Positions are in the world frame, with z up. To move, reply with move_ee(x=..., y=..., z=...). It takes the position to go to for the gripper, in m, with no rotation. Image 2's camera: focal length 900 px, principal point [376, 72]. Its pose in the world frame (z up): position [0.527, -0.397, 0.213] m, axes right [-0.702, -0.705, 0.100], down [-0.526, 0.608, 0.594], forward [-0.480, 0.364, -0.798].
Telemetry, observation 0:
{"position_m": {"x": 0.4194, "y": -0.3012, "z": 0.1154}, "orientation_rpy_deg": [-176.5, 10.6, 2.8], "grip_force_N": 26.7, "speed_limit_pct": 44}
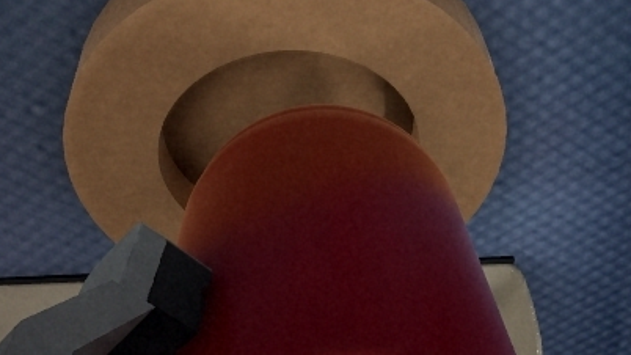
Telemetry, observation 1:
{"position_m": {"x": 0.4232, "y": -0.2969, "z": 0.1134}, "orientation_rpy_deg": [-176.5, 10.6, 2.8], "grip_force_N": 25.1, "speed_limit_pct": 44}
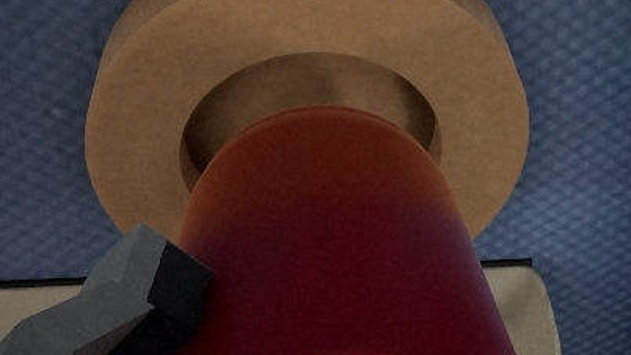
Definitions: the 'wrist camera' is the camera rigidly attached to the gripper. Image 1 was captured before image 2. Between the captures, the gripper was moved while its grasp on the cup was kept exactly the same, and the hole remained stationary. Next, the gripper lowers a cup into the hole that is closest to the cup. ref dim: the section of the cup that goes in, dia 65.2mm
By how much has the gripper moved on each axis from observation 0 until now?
{"x": 0.0038, "y": 0.0043, "z": -0.0020}

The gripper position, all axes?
{"x": 0.4232, "y": -0.2969, "z": 0.1134}

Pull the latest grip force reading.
25.1 N

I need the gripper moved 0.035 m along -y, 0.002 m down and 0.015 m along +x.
move_ee(x=0.4382, y=-0.3319, z=0.1114)

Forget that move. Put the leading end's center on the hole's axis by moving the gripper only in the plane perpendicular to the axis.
move_ee(x=0.4240, y=-0.2960, z=0.1134)
